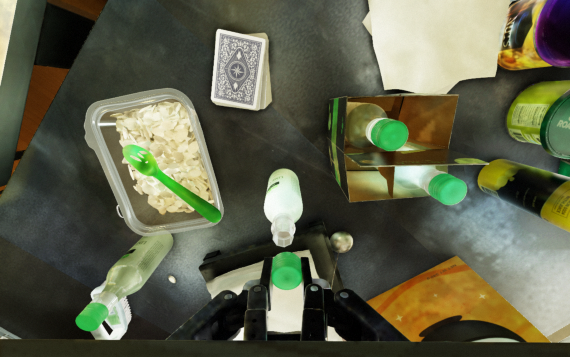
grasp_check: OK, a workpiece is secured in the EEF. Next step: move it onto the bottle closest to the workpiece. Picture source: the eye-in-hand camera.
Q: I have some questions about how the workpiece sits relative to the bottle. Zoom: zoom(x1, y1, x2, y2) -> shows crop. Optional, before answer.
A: zoom(240, 210, 340, 310)
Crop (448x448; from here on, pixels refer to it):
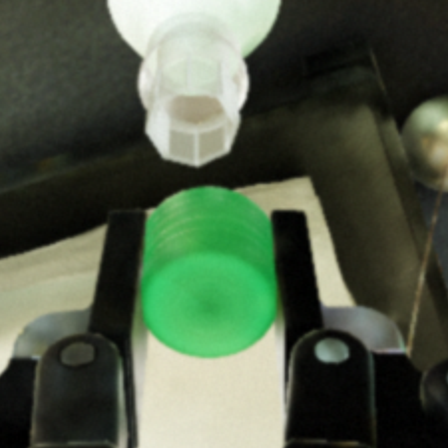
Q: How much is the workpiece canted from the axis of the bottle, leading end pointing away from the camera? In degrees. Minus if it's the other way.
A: -0.1
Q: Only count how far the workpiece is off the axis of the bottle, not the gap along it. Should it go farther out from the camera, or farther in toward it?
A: Farther in toward the camera, 5.5 mm.
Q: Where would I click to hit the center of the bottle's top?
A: (192, 126)
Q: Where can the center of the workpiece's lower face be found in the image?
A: (208, 237)
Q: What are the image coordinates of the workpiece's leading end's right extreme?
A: (274, 237)
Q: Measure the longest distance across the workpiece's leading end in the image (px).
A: 131
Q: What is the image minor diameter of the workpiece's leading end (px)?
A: 108
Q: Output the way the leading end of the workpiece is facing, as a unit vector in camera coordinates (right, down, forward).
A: [0.01, -0.33, 0.95]
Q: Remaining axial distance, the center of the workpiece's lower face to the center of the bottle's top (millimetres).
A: 28.9 mm
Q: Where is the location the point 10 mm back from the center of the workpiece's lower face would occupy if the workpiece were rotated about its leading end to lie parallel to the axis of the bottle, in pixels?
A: (209, 274)
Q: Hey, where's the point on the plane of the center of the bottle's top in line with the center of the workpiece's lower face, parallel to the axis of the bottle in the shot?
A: (207, 148)
